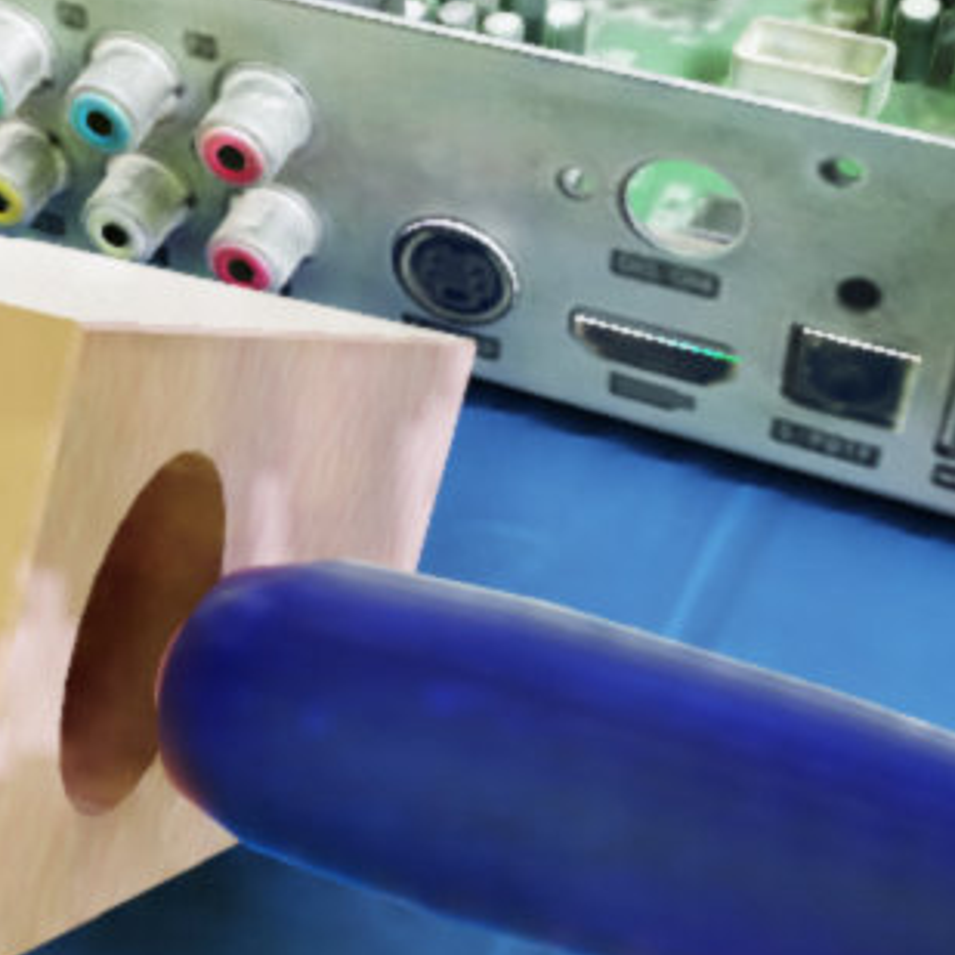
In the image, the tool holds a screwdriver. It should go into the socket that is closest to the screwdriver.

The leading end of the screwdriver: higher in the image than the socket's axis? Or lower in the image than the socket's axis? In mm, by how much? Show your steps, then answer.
Leading end at (186, 672), socket at (146, 636)
Gap along the axis ≈ 2.4 mm
Pushed straight in, it lands at (151, 661)
Its miss has a component of 22.4 px down in the image
Scale that way ≈ 15.8 px/mm
Offset = 22.4 / 15.8 = 1.4 mm
So: 1.4 mm lower
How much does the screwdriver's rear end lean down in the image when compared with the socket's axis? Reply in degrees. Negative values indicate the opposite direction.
-1
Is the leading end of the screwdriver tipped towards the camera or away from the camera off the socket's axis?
Away
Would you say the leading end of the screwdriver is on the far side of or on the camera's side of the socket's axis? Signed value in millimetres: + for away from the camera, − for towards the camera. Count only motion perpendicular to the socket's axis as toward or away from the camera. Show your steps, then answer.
Leading end at (186, 672), socket at (146, 636)
Gap along the axis ≈ 2.4 mm
Pushed straight in, it lands at (151, 661)
Its miss has a component of 12.6 px away from the camera
Scale that way ≈ 5.14 px/mm
Offset = 12.6 / 5.14 = 2.5 mm
So: 2.5
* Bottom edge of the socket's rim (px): (88, 817)
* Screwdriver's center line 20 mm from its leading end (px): (479, 758)
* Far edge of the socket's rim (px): (202, 654)
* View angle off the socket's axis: 71°
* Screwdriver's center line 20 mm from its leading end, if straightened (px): (492, 765)
